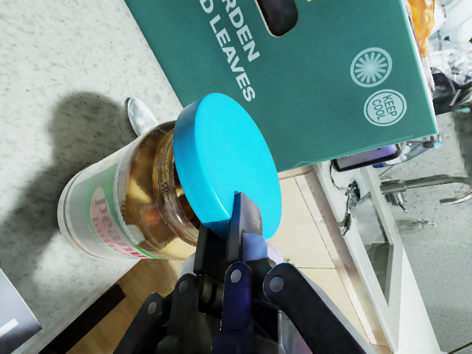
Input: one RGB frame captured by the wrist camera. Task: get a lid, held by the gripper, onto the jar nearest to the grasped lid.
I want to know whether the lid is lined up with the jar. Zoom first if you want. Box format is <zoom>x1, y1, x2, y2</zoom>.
<zoom>60, 50, 310, 300</zoom>
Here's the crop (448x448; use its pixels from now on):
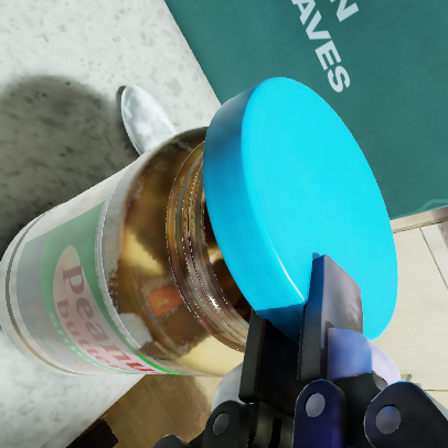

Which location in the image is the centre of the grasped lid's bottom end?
(299, 218)

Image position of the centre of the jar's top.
(291, 230)

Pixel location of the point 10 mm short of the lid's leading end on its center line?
(322, 209)

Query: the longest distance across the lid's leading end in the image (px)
271

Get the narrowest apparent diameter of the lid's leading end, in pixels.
138

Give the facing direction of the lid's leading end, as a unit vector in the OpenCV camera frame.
[-0.82, 0.32, 0.47]

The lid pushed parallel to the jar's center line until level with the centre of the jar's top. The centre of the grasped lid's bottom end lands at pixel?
(277, 225)

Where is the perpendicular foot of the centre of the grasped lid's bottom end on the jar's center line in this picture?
(313, 224)

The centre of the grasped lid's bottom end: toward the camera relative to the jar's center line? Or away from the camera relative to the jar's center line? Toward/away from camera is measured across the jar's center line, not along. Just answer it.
toward

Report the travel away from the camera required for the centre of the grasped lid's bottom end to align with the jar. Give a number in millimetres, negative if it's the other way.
7

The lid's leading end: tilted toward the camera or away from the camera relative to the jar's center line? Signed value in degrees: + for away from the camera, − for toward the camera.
-11

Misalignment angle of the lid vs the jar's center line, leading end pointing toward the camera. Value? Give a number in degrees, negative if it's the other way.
11

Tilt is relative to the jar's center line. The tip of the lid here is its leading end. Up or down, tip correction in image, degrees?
Up 5°

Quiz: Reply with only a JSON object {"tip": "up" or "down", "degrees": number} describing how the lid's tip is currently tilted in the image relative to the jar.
{"tip": "down", "degrees": 5}
